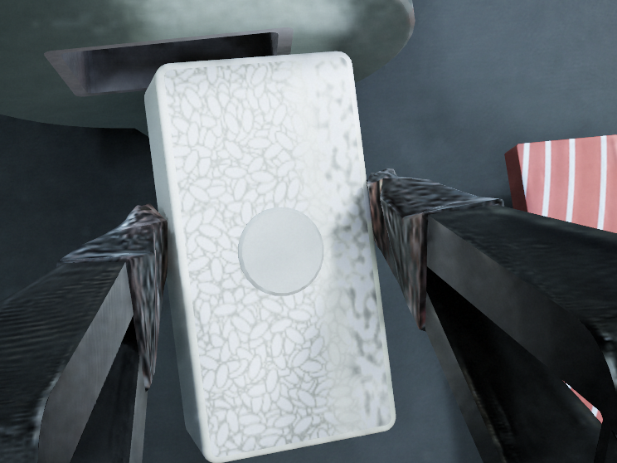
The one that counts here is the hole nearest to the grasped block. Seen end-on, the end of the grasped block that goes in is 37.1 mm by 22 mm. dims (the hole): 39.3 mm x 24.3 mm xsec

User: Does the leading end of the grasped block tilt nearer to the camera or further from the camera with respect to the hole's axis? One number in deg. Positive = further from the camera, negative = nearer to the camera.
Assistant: -7.7
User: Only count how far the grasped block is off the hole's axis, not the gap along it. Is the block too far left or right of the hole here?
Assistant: right
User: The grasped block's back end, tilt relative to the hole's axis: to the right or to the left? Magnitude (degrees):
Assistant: right, 1.3 deg
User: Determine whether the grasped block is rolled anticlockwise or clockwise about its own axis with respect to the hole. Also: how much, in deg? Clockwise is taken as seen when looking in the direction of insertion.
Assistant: clockwise, 12.8 deg
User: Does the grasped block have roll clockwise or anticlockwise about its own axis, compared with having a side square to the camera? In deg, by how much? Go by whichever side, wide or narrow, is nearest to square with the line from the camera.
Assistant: clockwise, 14.3 deg
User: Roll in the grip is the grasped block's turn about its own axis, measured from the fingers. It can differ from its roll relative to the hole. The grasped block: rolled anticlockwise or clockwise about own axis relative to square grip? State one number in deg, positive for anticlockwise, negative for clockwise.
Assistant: -12.2
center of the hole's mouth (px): (176, 65)
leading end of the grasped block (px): (243, 68)
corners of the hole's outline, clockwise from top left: (59, 53), (278, 31), (275, 74), (87, 93)
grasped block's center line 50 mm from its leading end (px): (275, 325)
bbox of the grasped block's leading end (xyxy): [143, 48, 350, 87]
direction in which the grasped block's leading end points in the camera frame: [-0.13, -0.99, 0.01]
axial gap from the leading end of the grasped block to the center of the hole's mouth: 2 mm
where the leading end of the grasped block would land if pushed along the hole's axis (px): (241, 57)
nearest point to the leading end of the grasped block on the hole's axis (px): (177, 75)
